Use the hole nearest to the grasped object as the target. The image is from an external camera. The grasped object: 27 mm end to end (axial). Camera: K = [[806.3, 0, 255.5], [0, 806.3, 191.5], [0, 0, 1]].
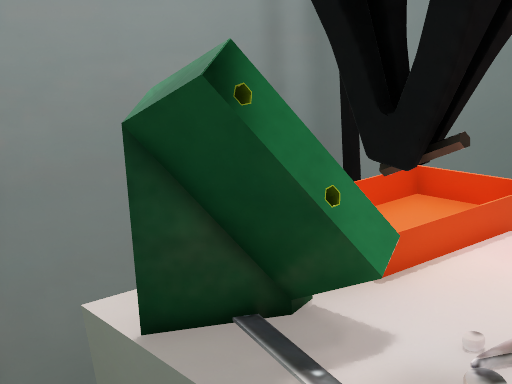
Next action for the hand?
Shift the grasped object 2.3 mm down in the image. Then push it straight in.
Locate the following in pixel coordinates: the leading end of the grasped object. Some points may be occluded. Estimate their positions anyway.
(384, 169)
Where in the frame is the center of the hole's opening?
(332, 196)
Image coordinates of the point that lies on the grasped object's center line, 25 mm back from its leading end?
(458, 142)
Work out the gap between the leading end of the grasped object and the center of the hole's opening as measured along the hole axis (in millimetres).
21.0 mm
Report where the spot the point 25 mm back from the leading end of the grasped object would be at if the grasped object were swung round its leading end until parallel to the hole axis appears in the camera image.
(460, 141)
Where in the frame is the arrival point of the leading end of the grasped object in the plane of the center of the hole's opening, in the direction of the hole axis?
(329, 189)
